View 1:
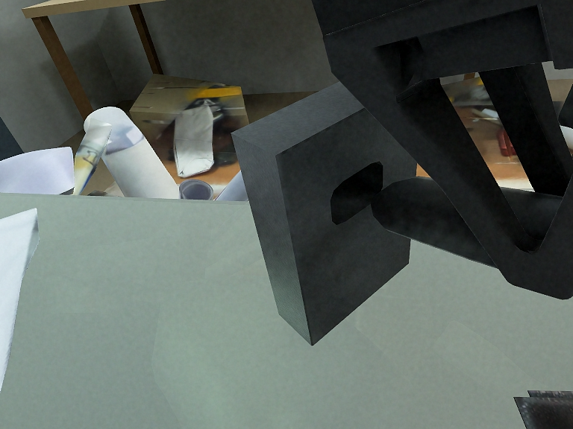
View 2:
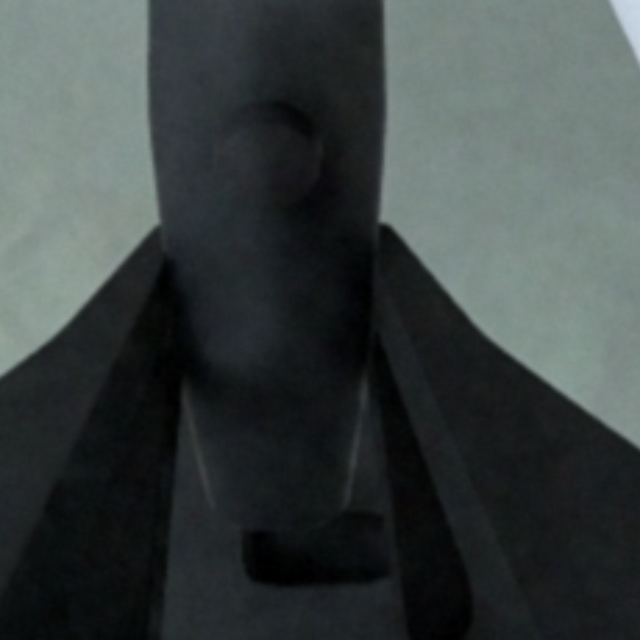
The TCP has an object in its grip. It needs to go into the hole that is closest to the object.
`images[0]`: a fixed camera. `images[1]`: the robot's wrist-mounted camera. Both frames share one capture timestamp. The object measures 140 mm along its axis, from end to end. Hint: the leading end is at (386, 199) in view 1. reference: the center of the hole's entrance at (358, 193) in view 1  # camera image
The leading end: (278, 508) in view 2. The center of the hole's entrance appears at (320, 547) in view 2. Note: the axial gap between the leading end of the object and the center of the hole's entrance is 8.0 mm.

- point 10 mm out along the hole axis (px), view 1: (378, 203)
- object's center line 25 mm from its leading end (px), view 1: (444, 212)
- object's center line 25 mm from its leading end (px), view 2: (276, 436)
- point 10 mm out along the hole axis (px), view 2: (320, 514)
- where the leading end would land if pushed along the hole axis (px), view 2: (279, 535)
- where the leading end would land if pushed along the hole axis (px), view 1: (370, 191)
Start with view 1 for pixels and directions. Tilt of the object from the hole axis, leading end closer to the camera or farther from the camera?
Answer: farther
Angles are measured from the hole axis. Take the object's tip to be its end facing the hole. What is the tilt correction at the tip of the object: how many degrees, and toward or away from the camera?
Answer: 9° toward the camera
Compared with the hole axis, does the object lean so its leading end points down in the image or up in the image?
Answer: down
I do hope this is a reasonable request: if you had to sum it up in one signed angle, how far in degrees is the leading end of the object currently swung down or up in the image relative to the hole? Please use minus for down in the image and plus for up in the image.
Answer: -10°
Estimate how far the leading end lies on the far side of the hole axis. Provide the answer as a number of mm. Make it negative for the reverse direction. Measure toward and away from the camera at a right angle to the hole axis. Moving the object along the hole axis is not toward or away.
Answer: +7.8
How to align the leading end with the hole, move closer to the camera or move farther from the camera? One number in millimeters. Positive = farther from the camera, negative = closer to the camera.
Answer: -7.8
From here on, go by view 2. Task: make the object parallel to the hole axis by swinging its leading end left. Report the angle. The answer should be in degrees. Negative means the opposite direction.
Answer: 0
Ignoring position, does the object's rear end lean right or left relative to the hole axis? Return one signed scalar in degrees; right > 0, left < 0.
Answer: 0
